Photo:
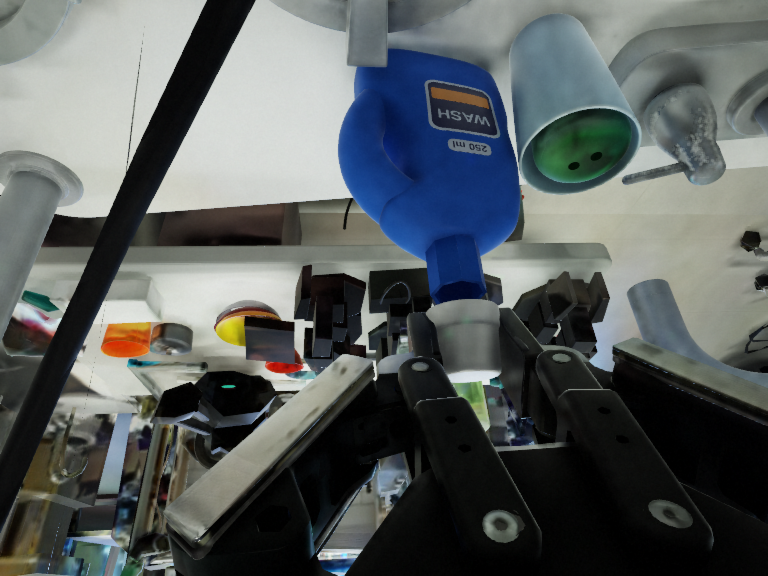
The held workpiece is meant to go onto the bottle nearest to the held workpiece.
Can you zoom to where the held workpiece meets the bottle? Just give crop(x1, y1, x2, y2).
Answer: crop(380, 240, 550, 410)
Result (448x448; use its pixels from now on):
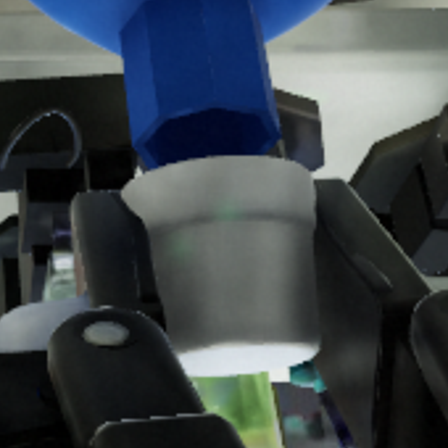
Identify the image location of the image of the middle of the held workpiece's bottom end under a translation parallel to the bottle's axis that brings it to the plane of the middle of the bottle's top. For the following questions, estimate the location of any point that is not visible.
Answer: (207, 140)
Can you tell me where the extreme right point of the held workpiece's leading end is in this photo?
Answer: (312, 177)
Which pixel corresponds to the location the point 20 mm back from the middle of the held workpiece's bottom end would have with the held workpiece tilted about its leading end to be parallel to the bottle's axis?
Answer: (236, 329)
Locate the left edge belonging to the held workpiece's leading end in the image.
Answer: (119, 198)
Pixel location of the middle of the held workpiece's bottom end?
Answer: (214, 188)
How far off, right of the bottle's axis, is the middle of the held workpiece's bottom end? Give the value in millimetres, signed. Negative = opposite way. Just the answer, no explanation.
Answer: 0.1
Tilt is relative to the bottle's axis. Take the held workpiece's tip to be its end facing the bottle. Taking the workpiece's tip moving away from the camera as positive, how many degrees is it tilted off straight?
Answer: -9°
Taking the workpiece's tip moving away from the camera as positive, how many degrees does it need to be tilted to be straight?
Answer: 9°
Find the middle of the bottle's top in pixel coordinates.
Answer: (207, 141)
